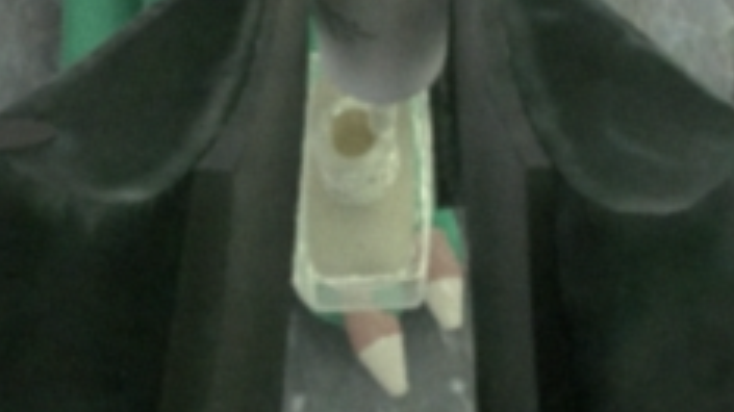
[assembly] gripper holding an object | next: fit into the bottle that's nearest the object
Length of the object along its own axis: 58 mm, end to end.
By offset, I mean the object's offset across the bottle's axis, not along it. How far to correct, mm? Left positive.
4.1 mm
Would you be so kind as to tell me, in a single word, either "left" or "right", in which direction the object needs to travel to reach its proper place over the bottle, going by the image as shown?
left
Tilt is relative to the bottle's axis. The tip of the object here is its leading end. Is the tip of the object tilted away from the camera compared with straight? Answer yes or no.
no
